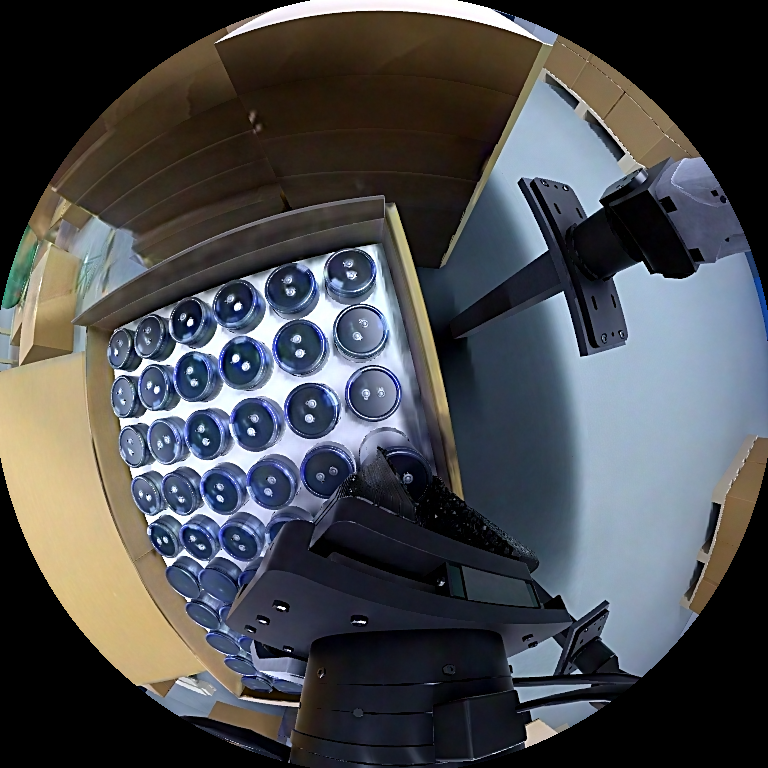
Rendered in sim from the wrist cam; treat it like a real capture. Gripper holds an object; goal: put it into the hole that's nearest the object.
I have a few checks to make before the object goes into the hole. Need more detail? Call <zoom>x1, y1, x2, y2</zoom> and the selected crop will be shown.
<zoom>320, 400, 430, 510</zoom>
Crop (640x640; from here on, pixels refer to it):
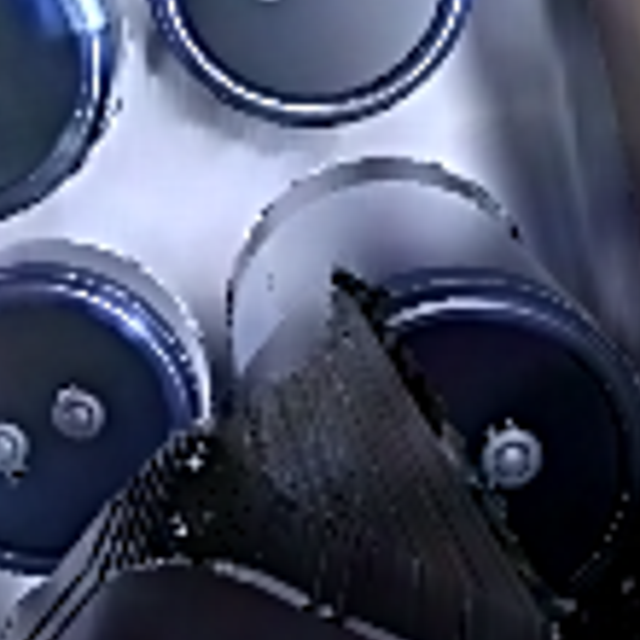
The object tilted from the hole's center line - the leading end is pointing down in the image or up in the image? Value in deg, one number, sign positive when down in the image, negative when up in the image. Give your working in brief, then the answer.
Leading end at x=385, y=329
10 mm back along its center line: x=398, y=353
If it were straight, that would be at x=395, y=349
The difference has a component of 4.6 px down in the image
At about 8.16 px/mm, that's 4.6 / 8.16 = 0.6 mm
Its back end leans asin(0.6 / 10) = 3° that way, so its leading end points up in the image
So: -3
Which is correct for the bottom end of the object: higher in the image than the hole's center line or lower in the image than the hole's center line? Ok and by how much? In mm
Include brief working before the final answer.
Leading end at x=385, y=329, hole at x=382, y=307
Gap along the axis ≈ 9.1 mm
Pushed straight in, it lands at x=377, y=312
Its miss has a component of 4.4 px down in the image
Scale that way ≈ 7.48 px/mm
Offset = 4.4 / 7.48 = 0.6 mm
So: 0.6 mm lower
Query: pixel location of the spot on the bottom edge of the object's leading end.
x=384, y=471
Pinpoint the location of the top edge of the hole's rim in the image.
x=382, y=156
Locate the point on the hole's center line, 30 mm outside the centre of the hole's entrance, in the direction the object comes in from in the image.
x=413, y=368
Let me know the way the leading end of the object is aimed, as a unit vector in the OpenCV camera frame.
[-0.14, -0.03, 0.99]
